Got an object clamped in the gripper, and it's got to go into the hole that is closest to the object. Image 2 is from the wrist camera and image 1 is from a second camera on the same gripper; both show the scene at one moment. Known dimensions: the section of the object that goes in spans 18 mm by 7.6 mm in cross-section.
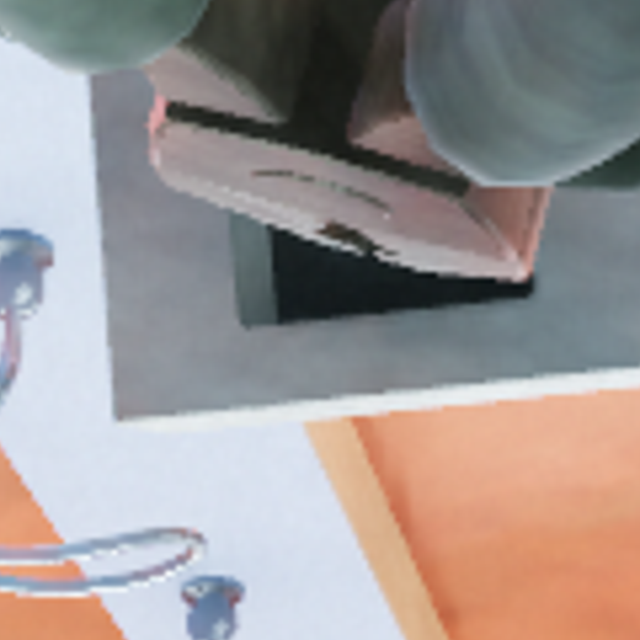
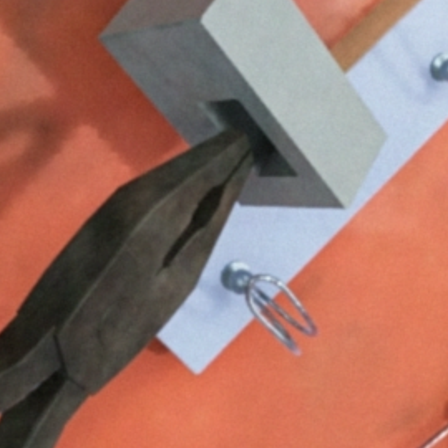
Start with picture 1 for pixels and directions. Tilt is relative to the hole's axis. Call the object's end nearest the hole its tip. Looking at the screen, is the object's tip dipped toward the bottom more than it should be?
Yes
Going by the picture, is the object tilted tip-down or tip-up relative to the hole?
tip-down
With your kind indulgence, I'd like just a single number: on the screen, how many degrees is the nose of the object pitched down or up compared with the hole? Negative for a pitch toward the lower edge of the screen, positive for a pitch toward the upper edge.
-4°
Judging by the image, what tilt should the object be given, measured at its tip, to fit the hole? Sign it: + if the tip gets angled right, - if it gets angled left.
7°
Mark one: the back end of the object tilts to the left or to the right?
right
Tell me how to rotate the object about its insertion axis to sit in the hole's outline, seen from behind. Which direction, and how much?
Counterclockwise, 21 degrees
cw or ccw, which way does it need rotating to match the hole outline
ccw
